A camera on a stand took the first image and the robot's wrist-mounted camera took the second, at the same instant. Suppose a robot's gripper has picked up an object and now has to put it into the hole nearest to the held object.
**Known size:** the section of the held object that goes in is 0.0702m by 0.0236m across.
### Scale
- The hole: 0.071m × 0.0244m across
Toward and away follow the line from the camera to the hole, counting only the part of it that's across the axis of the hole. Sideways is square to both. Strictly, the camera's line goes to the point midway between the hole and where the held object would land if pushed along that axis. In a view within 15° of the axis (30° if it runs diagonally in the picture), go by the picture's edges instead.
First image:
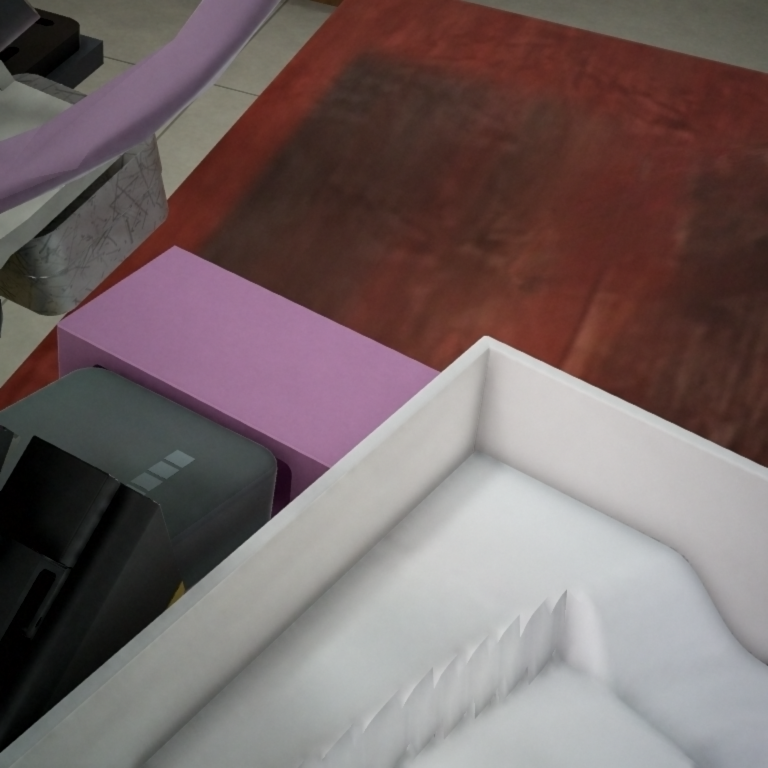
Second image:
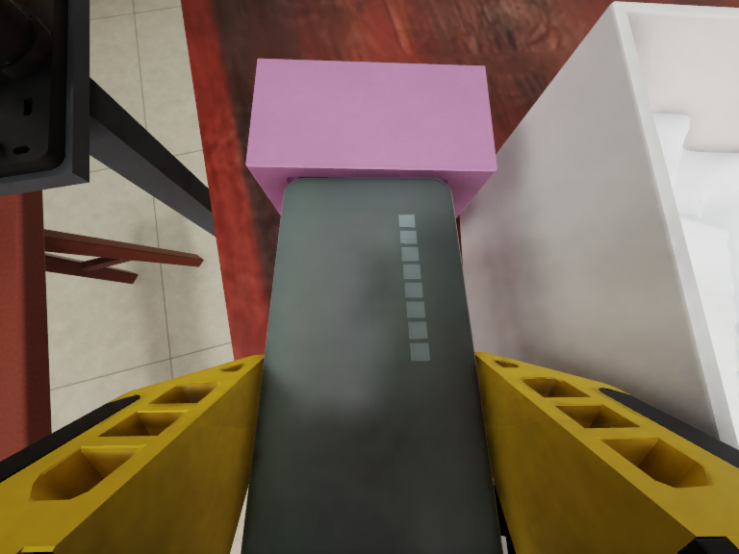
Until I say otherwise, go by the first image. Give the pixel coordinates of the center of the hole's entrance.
x=188, y=444

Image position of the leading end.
x=185, y=439

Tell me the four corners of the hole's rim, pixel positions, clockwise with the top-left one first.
x=91, y=360, x=292, y=465, x=287, y=531, x=93, y=425

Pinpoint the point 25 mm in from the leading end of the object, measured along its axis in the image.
x=127, y=476

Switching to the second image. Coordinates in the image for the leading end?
x=367, y=192

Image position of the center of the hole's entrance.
x=367, y=192

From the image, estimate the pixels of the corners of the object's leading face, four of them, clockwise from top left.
x=293, y=175, x=441, y=174, x=429, y=206, x=305, y=206

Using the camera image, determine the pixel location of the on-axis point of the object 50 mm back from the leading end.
x=369, y=297

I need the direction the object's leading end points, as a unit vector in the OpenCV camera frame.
[-0.01, -0.94, 0.33]

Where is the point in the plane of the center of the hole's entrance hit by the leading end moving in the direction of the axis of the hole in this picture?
x=367, y=189

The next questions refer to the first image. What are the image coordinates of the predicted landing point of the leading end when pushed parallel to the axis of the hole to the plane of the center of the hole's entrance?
x=188, y=436

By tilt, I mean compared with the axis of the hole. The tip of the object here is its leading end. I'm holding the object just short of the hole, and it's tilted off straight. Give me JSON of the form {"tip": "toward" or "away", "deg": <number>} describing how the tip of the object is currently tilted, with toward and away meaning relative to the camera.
{"tip": "away", "deg": 6.3}

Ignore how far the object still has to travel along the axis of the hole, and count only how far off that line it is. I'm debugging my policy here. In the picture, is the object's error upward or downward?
Upward

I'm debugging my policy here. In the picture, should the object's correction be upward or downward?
Downward

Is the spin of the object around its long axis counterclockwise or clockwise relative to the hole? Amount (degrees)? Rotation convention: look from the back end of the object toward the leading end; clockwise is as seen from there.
counterclockwise, 1.2°

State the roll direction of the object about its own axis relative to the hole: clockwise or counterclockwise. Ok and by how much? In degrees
counterclockwise, 1.2°

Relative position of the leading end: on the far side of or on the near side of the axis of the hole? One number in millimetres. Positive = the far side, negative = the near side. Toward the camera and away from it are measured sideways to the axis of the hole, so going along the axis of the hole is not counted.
-2.6

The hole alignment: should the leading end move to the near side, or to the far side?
far side
